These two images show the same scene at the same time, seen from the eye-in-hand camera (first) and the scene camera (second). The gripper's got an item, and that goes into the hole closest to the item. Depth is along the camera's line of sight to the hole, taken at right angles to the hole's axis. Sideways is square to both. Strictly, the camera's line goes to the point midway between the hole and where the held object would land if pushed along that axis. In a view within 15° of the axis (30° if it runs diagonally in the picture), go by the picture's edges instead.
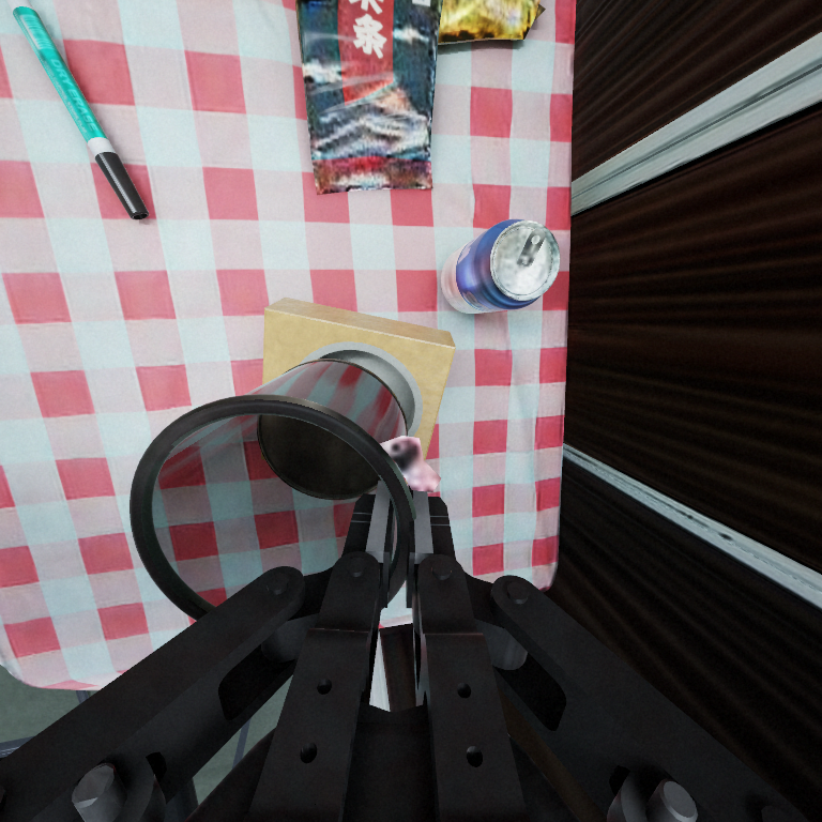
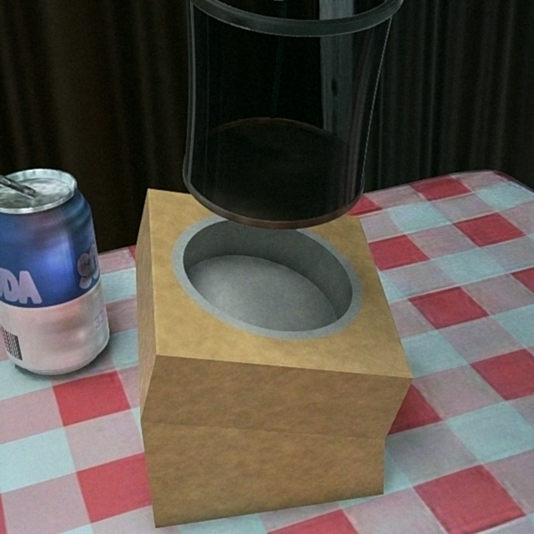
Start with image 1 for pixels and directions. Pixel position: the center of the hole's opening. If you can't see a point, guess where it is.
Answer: [355, 407]
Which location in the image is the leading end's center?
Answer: [333, 432]
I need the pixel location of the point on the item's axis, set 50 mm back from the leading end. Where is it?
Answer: [310, 470]
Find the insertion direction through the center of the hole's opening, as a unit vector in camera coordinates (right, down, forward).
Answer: [0.00, -0.45, 0.89]
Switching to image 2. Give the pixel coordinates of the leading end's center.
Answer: [273, 173]
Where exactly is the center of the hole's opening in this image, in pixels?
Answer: [269, 271]
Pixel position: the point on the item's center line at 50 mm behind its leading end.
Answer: [282, 77]
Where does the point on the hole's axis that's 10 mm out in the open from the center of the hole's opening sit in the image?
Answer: [273, 256]
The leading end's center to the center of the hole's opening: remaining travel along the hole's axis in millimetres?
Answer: 61.2 mm
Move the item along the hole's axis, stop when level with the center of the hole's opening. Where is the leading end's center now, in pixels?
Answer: [244, 275]
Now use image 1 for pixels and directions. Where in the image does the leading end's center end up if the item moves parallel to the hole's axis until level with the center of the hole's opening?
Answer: [350, 389]
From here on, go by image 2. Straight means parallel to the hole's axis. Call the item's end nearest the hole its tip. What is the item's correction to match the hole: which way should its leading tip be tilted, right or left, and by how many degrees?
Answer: Left, 9 degrees
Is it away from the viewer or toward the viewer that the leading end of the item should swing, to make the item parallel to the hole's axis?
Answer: toward
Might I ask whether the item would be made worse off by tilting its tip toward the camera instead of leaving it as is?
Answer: No
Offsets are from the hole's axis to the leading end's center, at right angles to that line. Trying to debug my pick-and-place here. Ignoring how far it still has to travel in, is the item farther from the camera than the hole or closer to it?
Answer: Closer
